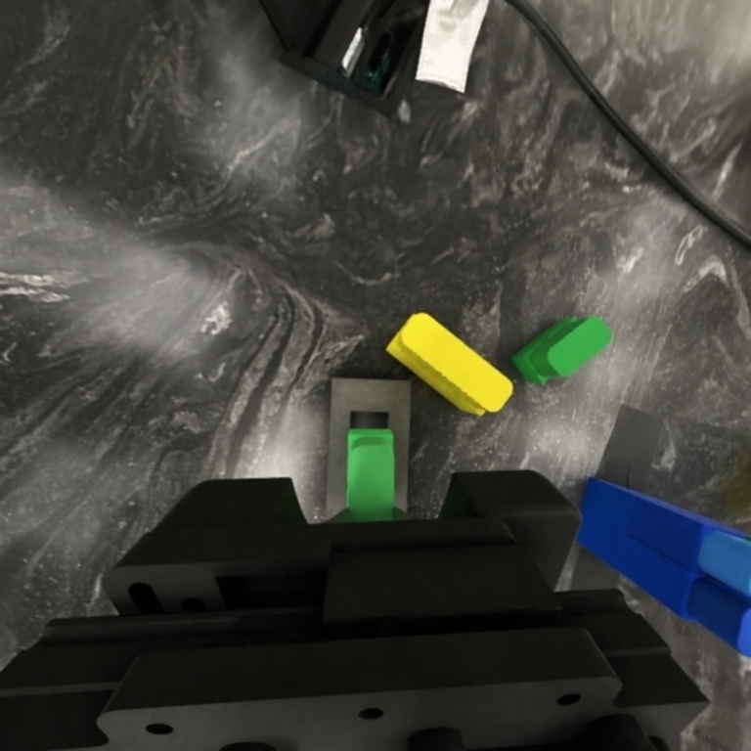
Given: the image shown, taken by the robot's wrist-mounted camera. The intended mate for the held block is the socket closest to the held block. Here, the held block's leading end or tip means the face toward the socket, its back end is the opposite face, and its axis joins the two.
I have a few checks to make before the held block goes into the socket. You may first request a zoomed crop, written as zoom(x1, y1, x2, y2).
zoom(270, 380, 470, 580)
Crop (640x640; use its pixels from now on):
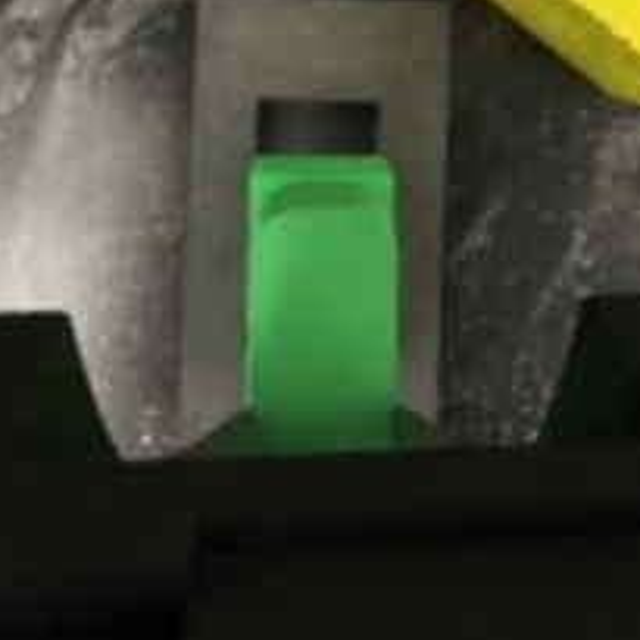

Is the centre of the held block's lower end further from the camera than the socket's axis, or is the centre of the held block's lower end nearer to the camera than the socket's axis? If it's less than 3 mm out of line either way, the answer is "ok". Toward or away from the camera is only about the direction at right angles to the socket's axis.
Further

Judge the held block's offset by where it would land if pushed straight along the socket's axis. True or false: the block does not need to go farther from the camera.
True

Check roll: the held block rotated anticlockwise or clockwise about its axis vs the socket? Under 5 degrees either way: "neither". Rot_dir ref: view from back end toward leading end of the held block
neither

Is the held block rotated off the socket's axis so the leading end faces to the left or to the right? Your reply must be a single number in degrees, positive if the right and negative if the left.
0

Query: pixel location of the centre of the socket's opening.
(313, 225)

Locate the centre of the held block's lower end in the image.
(318, 288)

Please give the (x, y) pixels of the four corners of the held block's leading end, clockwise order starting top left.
(255, 155), (384, 155), (382, 420), (252, 422)

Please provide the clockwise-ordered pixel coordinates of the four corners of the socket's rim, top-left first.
(255, 97), (382, 101), (372, 352), (243, 350)

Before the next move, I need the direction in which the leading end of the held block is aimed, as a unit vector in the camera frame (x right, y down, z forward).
[-0.05, 0.03, 1.00]

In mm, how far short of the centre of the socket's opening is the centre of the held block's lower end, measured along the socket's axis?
Unclear at this size: probably 0 to 21 mm. A closer look would help.

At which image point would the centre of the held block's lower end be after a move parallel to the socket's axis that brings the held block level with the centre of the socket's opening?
(317, 263)

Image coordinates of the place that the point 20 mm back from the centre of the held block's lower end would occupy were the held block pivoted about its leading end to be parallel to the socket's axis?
(321, 324)

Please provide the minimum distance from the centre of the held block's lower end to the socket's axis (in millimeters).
10.1
